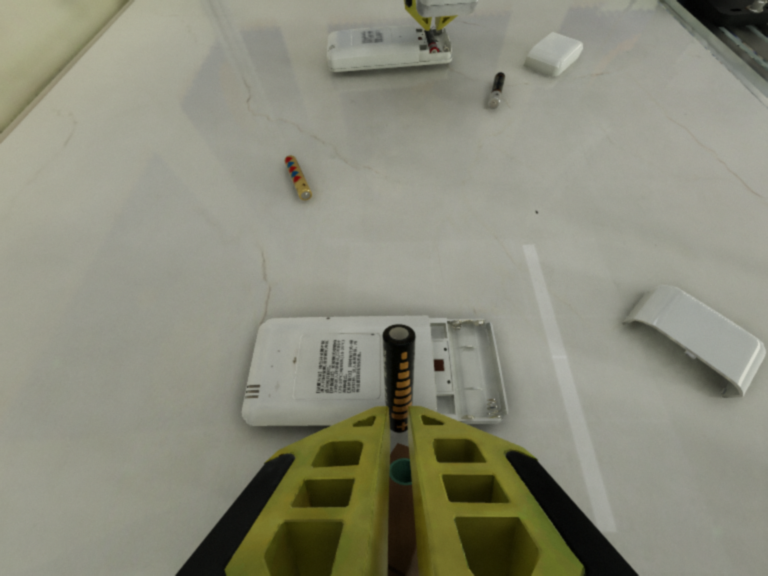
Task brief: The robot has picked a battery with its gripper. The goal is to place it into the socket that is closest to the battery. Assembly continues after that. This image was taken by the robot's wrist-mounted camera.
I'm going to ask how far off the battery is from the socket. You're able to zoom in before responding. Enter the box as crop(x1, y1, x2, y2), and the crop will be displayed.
crop(300, 310, 520, 530)
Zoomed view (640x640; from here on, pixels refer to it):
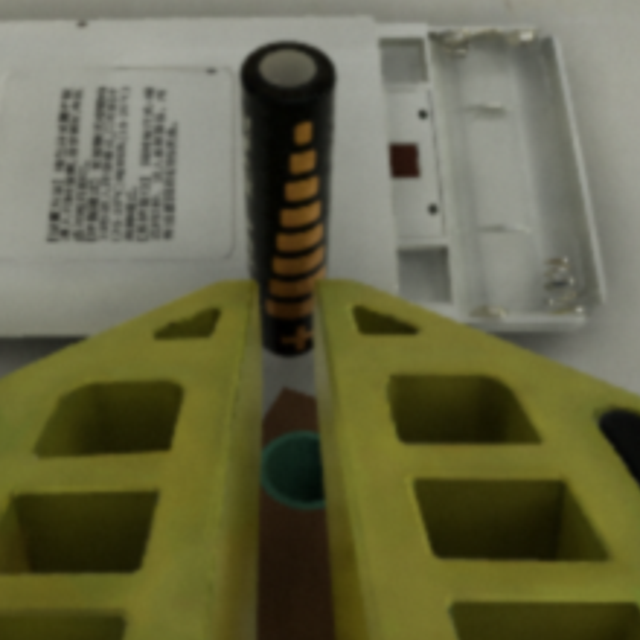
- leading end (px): (287, 327)
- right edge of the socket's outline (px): (346, 469)
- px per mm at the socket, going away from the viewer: 5.9
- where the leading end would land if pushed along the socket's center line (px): (290, 468)
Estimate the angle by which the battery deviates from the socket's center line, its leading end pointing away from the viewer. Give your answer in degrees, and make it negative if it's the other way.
23
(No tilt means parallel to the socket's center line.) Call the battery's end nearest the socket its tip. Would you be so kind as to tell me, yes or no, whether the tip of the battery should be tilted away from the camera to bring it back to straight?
No
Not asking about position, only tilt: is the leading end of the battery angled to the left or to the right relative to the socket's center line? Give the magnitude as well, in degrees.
left, 1 deg
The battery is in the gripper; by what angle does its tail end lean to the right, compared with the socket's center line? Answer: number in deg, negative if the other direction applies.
1
